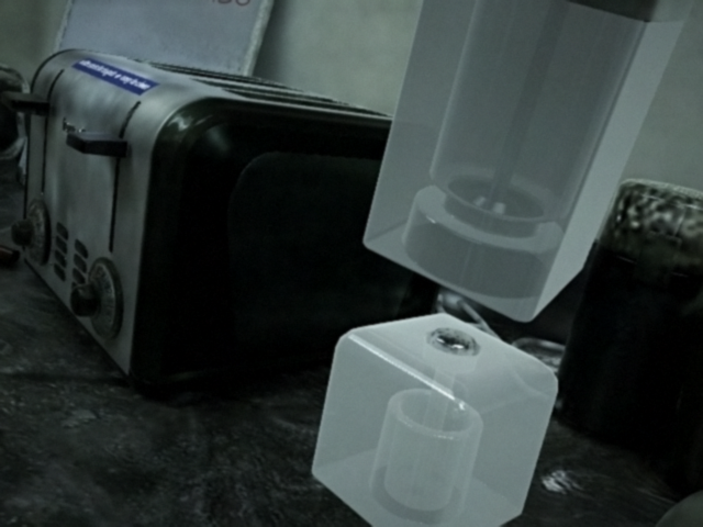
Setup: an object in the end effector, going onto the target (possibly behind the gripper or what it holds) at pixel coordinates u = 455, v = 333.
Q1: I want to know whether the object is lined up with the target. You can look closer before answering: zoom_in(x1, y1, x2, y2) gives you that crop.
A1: zoom_in(310, 50, 680, 420)
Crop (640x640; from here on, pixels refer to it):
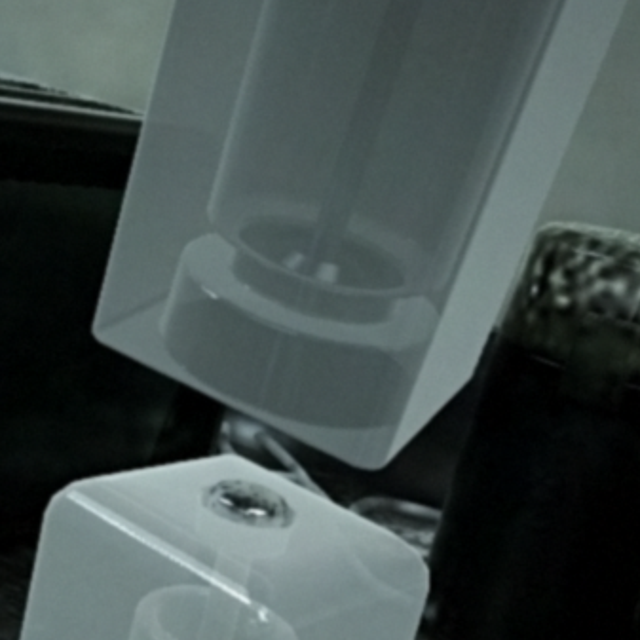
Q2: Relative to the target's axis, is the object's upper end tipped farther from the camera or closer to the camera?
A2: Closer
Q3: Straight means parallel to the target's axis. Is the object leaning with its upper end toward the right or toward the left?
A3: Its upper end is leaning toward the right.
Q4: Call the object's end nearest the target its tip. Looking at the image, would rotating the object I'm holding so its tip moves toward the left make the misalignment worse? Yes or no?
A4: Yes
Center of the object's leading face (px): (287, 358)
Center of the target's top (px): (251, 489)
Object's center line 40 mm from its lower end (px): (370, 109)
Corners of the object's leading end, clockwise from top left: (81, 337), (223, 268), (474, 378), (374, 480)
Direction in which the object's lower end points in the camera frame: [-0.21, 0.87, 0.45]
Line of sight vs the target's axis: 70°
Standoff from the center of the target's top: 22 mm
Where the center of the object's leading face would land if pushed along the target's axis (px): (254, 490)
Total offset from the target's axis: 1 mm
